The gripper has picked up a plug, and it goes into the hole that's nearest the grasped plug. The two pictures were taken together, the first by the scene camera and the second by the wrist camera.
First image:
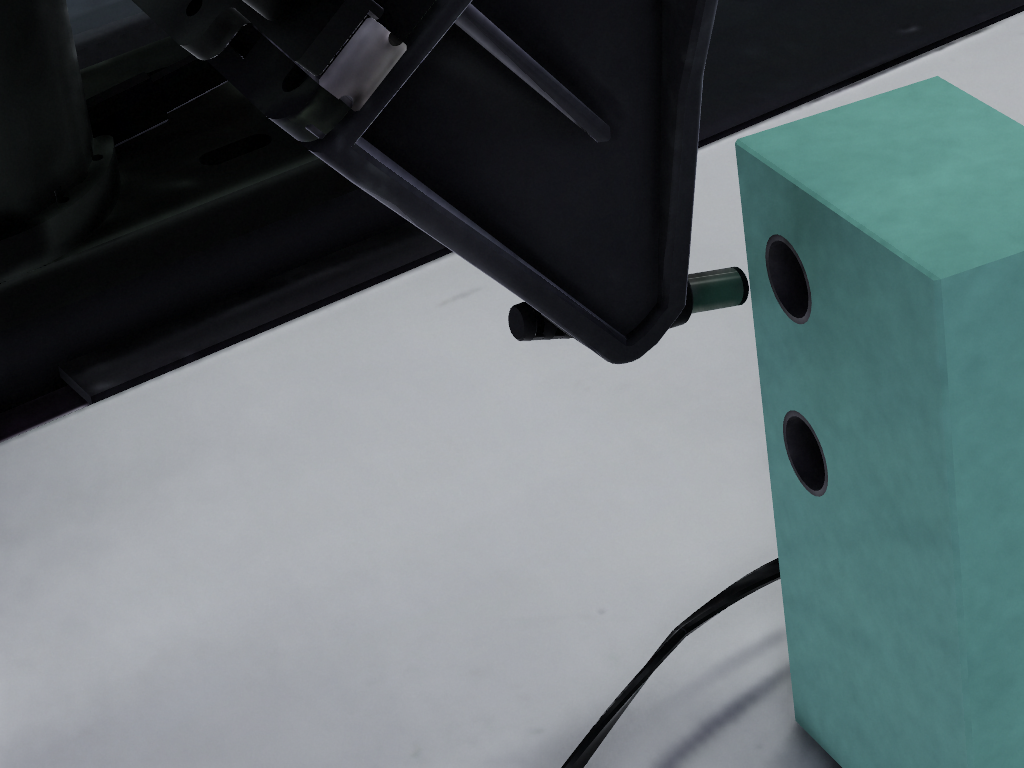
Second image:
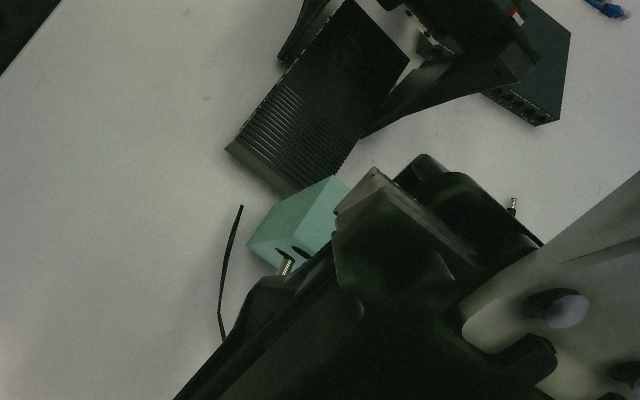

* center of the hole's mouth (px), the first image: (788, 279)
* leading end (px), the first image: (739, 285)
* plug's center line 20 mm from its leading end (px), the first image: (617, 306)
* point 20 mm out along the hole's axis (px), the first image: (661, 321)
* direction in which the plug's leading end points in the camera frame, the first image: [0.87, -0.16, 0.46]
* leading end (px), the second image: (289, 259)
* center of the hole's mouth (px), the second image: (303, 253)
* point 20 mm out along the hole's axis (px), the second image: (279, 291)
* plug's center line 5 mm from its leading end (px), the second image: (285, 269)
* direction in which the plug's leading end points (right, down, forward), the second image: [0.36, -0.79, 0.49]
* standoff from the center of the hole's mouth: 5.8 mm
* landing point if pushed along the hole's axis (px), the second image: (296, 249)
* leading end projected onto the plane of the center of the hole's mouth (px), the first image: (775, 273)
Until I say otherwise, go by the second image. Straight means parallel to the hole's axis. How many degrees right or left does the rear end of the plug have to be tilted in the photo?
8° left.
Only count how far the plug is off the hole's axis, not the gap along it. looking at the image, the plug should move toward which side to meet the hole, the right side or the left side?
the right side
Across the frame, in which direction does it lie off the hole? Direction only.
left
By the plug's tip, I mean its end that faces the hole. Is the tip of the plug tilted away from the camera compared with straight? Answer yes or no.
yes
